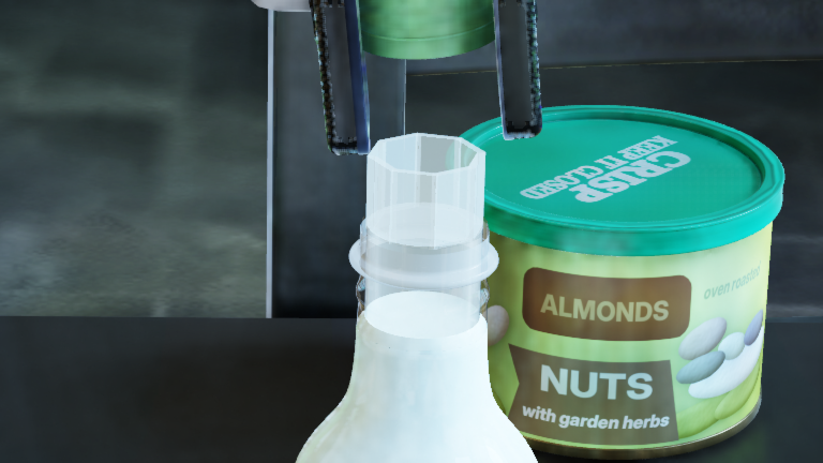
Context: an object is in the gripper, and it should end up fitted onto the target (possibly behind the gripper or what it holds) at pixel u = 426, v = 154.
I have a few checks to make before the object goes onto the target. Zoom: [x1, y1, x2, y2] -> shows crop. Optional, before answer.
[250, 0, 550, 300]
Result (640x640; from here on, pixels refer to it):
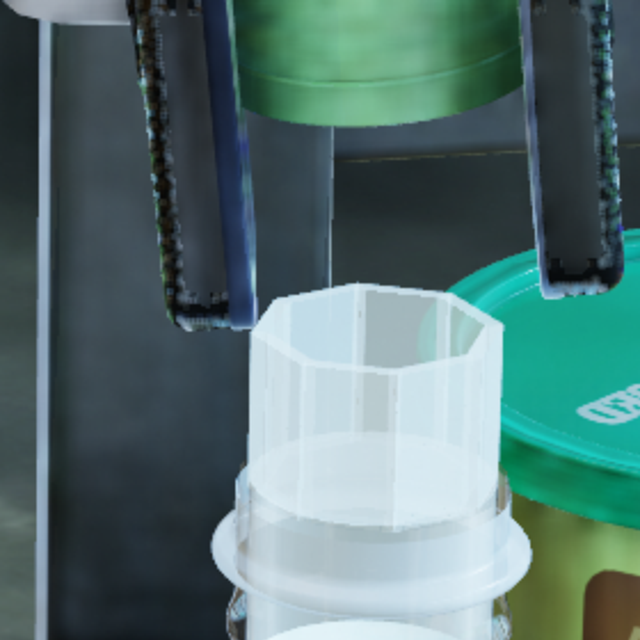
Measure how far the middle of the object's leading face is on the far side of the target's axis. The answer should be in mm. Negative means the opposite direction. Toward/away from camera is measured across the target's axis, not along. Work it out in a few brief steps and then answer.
Lower end at [379, 69], target at [377, 328]
Gap along the axis ≈ 23.8 mm
Pushed straight on, it lands at [371, 346]
Its miss has a component of 17.8 px towards the camera
Scale that way ≈ 4.48 px/mm
Offset = 17.8 / 4.48 = 4.0 mm
=> -4.0
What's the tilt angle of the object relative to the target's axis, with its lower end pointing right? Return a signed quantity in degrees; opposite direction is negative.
+6
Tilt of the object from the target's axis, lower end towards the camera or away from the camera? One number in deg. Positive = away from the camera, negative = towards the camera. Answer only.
+1
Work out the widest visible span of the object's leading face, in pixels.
323
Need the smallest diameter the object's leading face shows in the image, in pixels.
112
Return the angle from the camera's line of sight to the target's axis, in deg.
69
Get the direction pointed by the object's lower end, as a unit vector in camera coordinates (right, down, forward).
[0.07, 0.91, 0.40]
